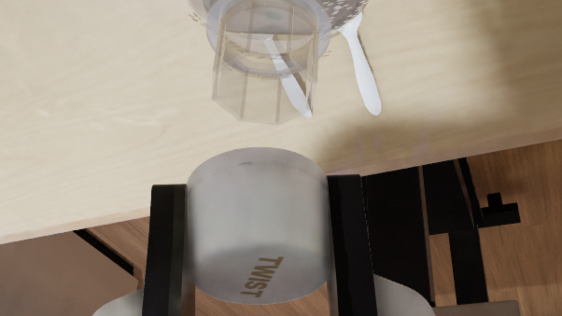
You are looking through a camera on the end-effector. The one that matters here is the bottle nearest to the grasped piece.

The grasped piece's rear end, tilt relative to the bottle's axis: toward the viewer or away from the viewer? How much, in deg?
toward, 1 deg
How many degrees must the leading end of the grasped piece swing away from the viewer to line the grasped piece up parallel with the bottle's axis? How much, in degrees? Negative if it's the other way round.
-1
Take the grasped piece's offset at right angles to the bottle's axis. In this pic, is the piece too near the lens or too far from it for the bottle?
Too far
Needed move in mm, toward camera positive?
5.3 mm
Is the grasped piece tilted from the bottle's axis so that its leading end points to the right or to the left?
left
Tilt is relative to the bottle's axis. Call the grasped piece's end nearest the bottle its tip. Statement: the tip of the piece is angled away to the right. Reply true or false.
false
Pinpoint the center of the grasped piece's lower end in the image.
(257, 190)
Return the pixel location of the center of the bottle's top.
(263, 91)
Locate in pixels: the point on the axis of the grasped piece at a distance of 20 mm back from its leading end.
(259, 269)
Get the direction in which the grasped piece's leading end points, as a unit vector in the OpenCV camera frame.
[-0.03, -0.82, 0.58]
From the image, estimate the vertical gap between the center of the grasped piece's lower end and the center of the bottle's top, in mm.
25.4 mm
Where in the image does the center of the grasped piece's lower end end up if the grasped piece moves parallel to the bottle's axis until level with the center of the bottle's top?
(264, 105)
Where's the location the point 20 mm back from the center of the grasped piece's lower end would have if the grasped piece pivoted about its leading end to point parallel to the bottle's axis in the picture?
(249, 270)
